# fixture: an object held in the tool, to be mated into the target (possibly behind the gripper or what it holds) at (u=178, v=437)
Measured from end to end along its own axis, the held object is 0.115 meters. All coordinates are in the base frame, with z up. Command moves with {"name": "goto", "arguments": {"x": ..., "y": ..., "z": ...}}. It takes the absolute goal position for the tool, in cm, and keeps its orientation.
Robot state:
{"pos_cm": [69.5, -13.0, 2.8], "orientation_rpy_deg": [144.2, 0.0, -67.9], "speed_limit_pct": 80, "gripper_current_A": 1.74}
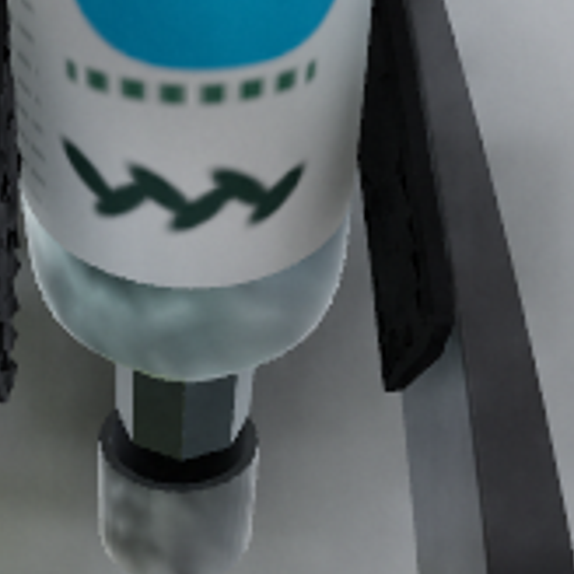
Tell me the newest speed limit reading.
80%
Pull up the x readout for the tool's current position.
69.5
